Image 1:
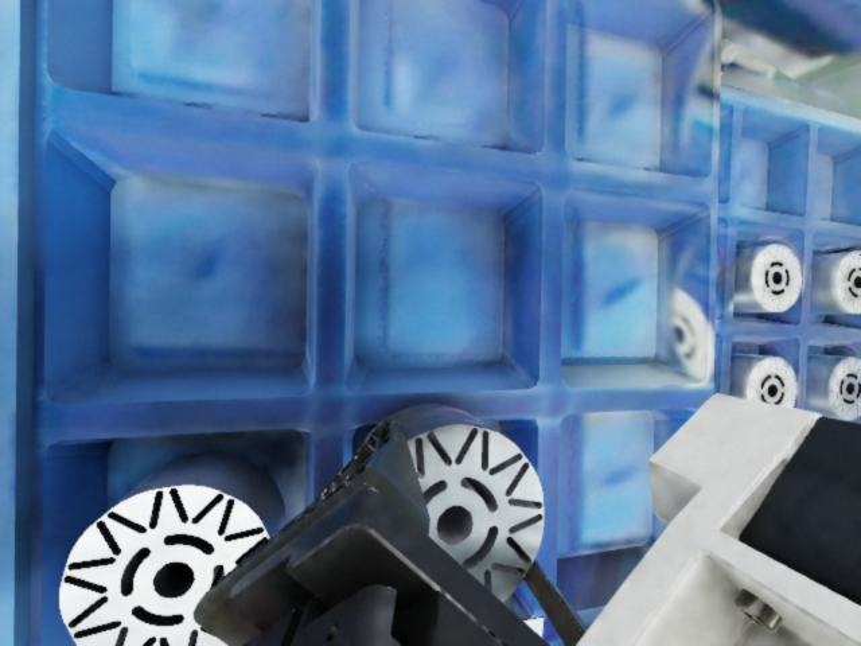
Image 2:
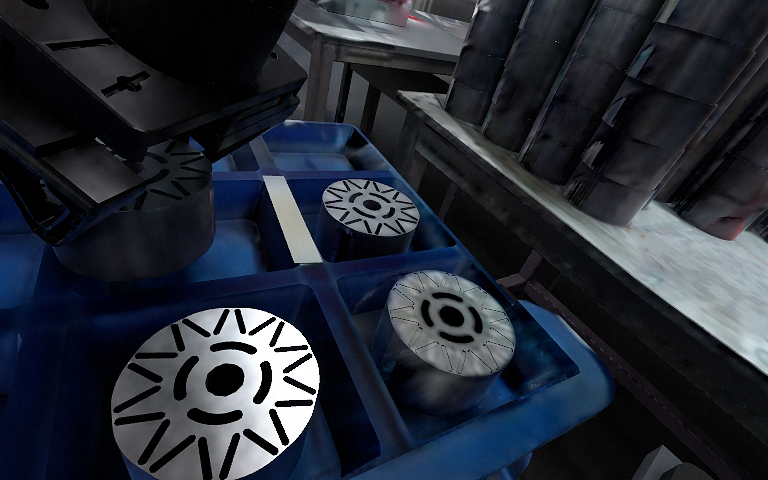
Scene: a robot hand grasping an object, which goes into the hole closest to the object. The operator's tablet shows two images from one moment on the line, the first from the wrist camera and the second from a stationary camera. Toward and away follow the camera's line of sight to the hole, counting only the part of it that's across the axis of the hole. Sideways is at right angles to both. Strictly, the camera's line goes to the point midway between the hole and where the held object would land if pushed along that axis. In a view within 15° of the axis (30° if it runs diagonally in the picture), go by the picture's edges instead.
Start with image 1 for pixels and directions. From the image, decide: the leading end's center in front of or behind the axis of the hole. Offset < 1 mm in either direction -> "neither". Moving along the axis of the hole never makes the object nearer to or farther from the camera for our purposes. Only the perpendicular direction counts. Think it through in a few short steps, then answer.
Image 1: leading end at (428, 482), hole at (445, 528)
Image 2: leading end at (141, 232), hole at (192, 224)
Let g be the gap along the axis, d the offset away from image 1's camera, and s the offset to the right in image 1
s ≈ 3.5 mm
In image 1 it looks -20.6 mm out along the axis: 0.55 g + 0.84 d - 0.01 s = -20.6
In image 2 it looks -3.4 mm out along the axis: 0.8 g + 0.33 d + 0.51 s = -3.4
Solving: g = 5.0 mm, d = -27.7 mm
Final answer: In front

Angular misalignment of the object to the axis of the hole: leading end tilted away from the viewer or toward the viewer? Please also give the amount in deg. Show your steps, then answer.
If it were straight, the object would be seen about 27° from end-on
It's seen about 26° from end-on
Its back end leans 27 - 26 = 1° toward the viewer, so its leading end points away from the viewer
Final answer: Away, 1 degree
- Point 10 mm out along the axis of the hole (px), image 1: (452, 539)
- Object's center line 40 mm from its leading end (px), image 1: (454, 524)
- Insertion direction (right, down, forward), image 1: [-0.26, -0.01, 0.97]
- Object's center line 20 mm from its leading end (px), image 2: (135, 202)
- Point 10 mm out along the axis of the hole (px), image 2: (191, 210)
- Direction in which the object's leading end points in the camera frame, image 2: [-0.23, 0.77, 0.60]
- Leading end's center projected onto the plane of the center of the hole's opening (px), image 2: (142, 239)
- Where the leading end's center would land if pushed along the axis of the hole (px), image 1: (425, 478)

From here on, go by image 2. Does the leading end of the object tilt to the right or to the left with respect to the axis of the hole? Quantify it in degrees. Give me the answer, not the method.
Right, 1 degree
